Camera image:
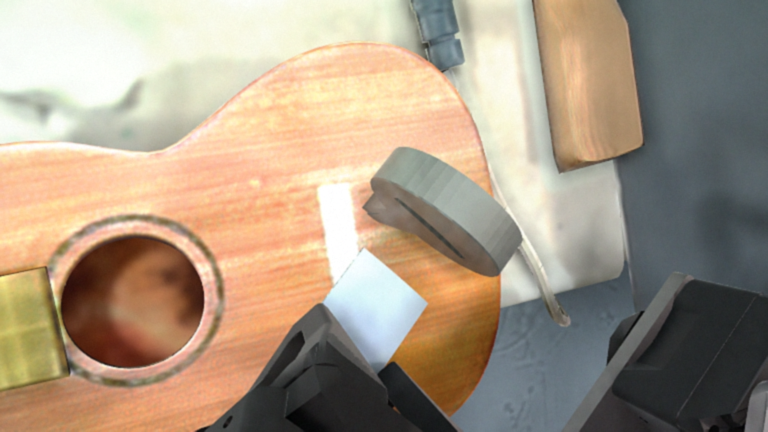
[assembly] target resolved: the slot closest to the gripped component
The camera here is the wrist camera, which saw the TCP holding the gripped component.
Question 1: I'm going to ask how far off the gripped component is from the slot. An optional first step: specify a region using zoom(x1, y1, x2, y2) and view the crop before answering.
zoom(280, 180, 520, 420)
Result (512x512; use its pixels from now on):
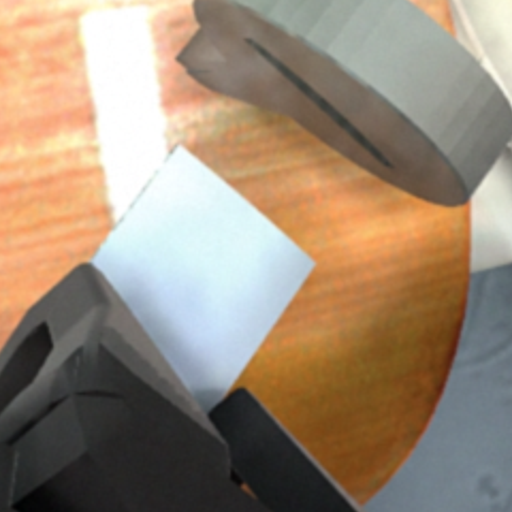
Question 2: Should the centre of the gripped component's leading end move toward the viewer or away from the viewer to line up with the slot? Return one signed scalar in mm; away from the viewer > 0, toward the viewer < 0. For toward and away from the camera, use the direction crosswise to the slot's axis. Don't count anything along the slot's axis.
+6
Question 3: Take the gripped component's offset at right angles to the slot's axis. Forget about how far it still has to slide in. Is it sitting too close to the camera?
Yes
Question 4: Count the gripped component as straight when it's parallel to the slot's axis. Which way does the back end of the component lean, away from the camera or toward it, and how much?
Toward the camera, 4.2 degrees.
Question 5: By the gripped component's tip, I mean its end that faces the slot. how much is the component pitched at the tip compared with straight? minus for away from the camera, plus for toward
-4.2°
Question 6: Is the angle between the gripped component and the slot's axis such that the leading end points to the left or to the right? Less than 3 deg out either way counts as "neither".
neither
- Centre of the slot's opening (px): (324, 105)
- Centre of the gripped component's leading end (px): (249, 205)
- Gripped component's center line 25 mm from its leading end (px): (163, 323)
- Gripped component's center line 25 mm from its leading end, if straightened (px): (161, 321)
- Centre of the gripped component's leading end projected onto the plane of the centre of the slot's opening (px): (328, 99)
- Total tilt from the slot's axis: 4.3 deg
